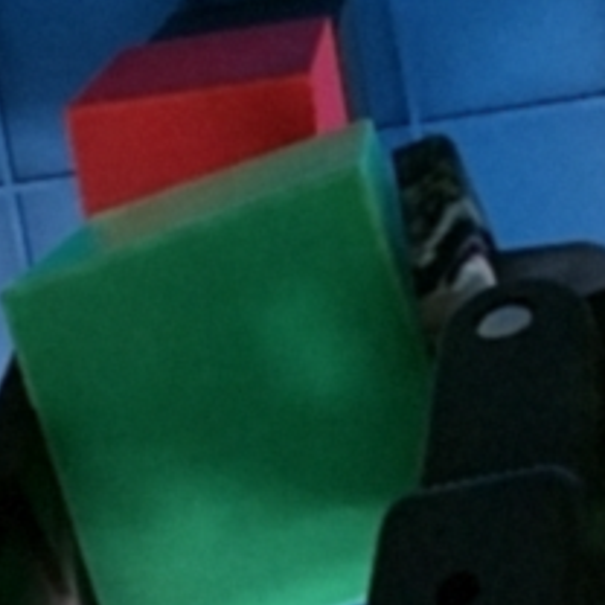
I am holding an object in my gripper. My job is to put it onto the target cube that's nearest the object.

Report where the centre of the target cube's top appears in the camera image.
(207, 214)
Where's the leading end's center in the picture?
(280, 312)
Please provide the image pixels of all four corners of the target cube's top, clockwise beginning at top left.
(60, 107), (312, 70), (355, 322), (105, 354)
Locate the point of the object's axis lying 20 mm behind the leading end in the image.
(260, 367)
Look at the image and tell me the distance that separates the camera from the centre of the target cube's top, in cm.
17.9 cm
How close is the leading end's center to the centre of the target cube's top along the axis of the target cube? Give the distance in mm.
25.9 mm
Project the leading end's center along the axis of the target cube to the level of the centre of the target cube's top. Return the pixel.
(301, 225)
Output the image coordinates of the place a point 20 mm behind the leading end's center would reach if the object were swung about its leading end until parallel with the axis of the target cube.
(258, 405)
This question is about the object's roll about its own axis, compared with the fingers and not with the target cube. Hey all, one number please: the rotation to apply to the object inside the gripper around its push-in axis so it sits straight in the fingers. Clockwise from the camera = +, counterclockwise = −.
-2°
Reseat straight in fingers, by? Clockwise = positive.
-2°
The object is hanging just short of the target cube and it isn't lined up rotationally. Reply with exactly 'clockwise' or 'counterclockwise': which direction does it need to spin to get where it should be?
clockwise
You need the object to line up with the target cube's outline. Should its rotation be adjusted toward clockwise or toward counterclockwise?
It should be adjusted toward clockwise.
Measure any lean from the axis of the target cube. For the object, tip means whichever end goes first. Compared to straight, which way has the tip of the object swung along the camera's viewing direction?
Away from the camera
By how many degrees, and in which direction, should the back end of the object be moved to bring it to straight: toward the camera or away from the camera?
10°, away from the camera
